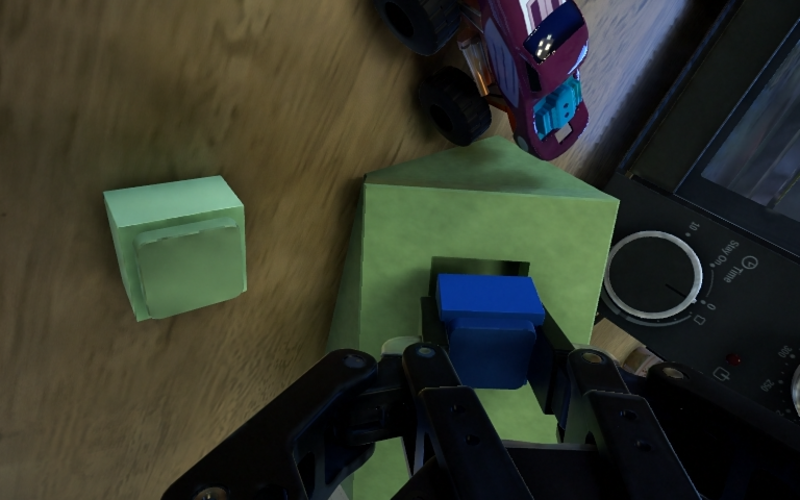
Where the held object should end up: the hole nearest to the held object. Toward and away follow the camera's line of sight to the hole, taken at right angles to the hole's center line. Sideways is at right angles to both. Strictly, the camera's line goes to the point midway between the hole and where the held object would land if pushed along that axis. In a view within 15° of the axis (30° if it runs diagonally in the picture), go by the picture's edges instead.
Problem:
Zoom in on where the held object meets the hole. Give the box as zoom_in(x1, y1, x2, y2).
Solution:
zoom_in(400, 170, 580, 350)
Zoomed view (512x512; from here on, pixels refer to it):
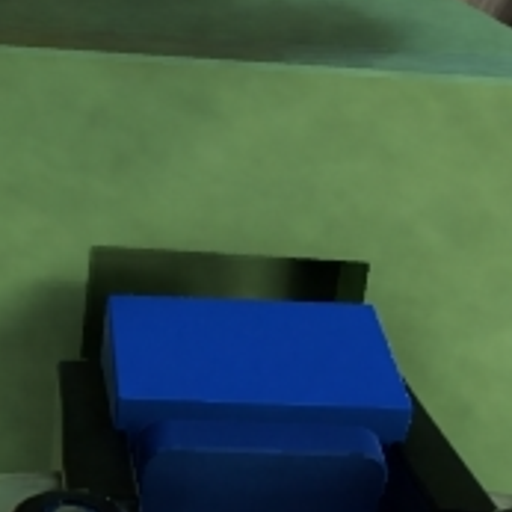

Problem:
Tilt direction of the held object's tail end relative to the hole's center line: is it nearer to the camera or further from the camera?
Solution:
Further

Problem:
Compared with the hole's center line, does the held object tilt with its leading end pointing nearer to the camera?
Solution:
Yes

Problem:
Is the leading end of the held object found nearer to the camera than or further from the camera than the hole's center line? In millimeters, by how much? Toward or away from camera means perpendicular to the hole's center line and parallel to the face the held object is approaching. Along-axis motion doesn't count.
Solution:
0.1 mm nearer

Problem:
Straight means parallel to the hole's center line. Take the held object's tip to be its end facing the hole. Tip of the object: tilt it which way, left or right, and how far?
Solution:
6° to the left

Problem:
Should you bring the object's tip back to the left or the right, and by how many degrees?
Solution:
The left, 6°

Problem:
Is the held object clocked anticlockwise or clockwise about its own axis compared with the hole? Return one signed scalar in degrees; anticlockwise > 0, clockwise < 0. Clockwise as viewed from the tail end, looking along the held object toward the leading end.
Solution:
1

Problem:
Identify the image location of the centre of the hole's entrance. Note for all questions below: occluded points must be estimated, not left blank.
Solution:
(214, 382)

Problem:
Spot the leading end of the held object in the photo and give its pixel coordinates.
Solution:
(223, 402)

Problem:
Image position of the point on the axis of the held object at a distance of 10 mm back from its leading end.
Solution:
(234, 456)

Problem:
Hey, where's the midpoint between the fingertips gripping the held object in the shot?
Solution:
(220, 437)

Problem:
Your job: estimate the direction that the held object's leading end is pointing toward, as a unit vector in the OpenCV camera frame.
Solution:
[0.01, -0.54, 0.84]

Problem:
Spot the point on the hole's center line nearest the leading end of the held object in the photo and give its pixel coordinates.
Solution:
(221, 403)

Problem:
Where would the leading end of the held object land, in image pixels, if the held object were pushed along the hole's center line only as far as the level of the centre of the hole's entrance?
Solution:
(215, 381)

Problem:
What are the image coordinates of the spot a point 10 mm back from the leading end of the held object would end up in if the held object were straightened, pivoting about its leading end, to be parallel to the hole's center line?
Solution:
(236, 438)
